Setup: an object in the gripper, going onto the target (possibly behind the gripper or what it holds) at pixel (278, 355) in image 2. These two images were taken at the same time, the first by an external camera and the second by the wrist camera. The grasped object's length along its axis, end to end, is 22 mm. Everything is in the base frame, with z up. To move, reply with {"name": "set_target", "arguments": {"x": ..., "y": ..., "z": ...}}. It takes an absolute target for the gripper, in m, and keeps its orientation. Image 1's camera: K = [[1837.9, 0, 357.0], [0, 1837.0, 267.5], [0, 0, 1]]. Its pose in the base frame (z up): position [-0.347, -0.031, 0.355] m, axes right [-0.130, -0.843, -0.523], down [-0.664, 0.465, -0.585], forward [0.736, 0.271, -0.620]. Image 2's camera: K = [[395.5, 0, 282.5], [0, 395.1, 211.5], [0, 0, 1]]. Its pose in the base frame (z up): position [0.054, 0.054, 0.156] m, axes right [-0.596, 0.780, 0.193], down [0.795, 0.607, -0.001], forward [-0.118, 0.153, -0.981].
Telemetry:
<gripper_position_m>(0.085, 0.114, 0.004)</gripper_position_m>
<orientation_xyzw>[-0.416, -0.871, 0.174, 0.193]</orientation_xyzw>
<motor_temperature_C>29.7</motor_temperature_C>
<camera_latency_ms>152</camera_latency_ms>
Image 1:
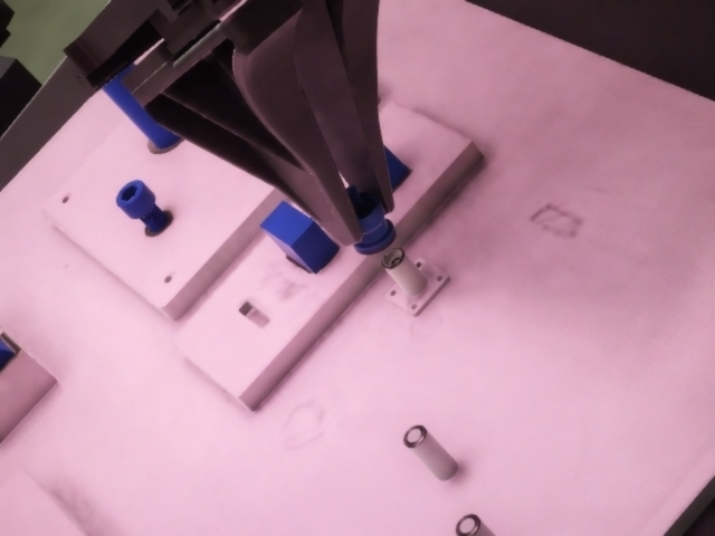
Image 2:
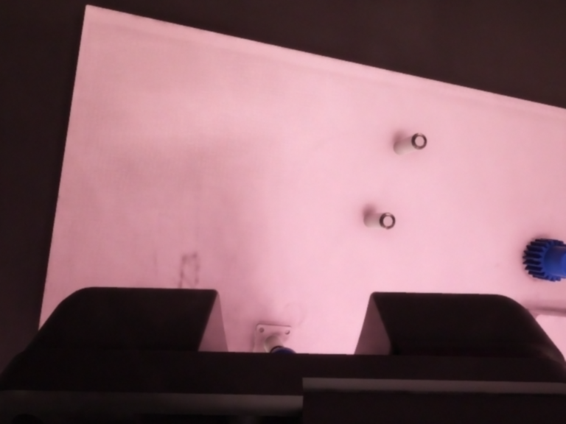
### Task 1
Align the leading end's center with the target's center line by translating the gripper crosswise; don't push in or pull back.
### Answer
{"name": "set_target", "arguments": {"x": 0.085, "y": 0.114, "z": 0.004}}
